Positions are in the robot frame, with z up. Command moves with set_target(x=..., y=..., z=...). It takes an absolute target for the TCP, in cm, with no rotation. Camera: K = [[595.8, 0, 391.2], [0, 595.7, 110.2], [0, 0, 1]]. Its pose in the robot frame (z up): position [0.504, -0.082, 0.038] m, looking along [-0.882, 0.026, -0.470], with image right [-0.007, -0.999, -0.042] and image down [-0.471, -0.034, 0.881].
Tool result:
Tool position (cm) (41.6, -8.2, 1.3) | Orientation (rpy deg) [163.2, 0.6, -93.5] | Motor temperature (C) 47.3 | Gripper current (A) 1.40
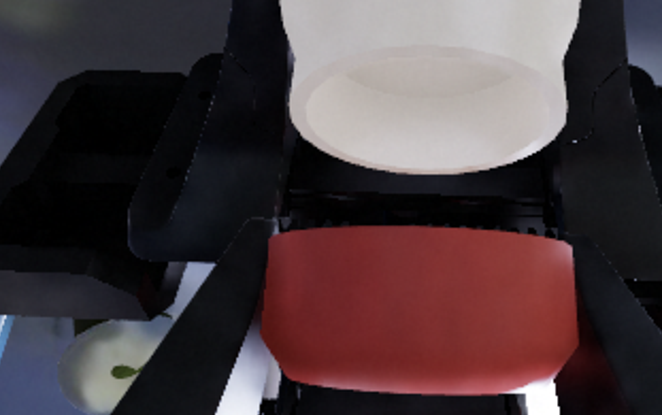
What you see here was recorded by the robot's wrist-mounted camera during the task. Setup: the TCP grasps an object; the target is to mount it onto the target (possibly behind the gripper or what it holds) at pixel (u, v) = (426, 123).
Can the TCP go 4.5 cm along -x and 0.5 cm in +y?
set_target(x=37.1, y=-7.7, z=1.3)
